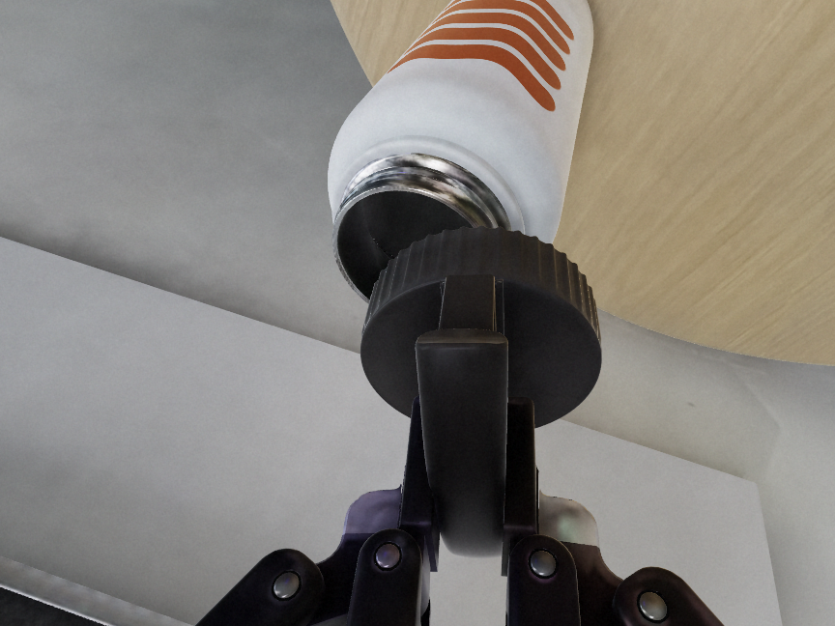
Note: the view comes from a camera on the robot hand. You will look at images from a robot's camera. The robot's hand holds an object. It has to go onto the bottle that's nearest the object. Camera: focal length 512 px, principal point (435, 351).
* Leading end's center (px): (480, 319)
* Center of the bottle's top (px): (411, 264)
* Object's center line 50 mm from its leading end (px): (473, 461)
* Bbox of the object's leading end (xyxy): [371, 224, 595, 388]
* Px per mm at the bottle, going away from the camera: 2.3
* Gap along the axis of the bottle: 16.5 mm
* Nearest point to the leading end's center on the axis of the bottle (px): (396, 296)
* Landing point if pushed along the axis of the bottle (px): (490, 286)
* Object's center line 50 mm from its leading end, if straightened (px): (439, 456)

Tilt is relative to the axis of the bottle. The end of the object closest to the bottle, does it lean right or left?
It leans left.

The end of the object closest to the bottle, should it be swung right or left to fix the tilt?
It should be swung right.
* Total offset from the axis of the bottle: 27.4 mm
